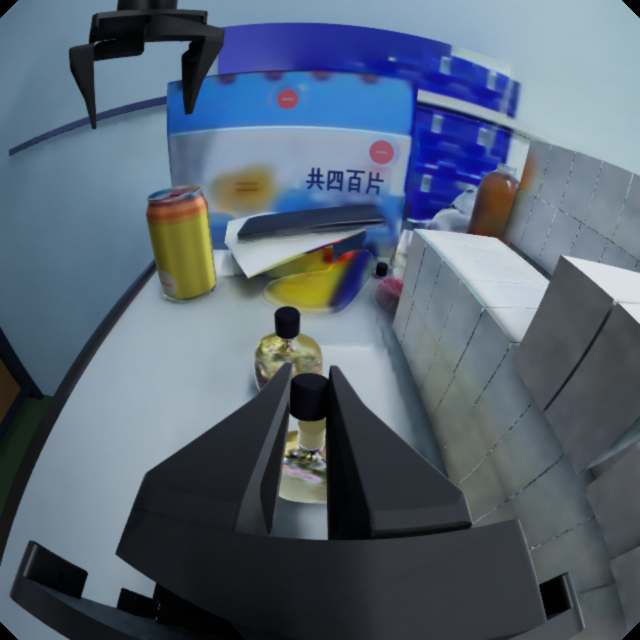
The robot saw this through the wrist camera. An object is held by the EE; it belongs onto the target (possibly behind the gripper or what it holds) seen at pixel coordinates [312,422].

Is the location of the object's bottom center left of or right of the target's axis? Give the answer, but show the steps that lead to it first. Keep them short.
Bottom at (308, 412), target at (312, 422)
Gap along the axis ≈ 6.7 mm
Pushed straight on, it lands at (308, 421)
Its miss has a component of 4.2 px left
Scale that way ≈ 2.48 px/mm
Offset = 4.2 / 2.48 = 1.7 mm
So: left
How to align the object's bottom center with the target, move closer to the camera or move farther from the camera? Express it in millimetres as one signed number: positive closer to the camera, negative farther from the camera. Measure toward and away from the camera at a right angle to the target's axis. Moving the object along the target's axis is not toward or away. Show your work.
Bottom at (308, 412), target at (312, 422)
Gap along the axis ≈ 6.7 mm
Pushed straight on, it lands at (308, 421)
Its miss has a component of 0.9 px farther from the camera
Scale that way ≈ 2.03 px/mm
Offset = 0.9 / 2.03 = 0.4 mm
So: +0.4
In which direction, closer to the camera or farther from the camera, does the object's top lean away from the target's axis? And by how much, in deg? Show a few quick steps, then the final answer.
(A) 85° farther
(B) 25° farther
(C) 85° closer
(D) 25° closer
If it were straight, the object would be seen about 35° from end-on
It's seen about 60° from end-on
Its top leans 60 - 35 = 25° farther from the camera, so its bottom points closer to the camera
So: B
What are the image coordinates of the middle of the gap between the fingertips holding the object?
(310, 375)
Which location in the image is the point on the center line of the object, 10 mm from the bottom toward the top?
(310, 389)
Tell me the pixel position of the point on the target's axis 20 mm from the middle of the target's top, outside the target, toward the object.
(314, 392)
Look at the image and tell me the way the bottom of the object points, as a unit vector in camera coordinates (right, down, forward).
[-0.07, 0.97, 0.22]
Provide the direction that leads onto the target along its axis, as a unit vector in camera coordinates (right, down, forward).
[-0.05, 0.80, 0.60]
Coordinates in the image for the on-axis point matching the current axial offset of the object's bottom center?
(312, 413)
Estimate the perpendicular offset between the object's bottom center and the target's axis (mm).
1.7 mm
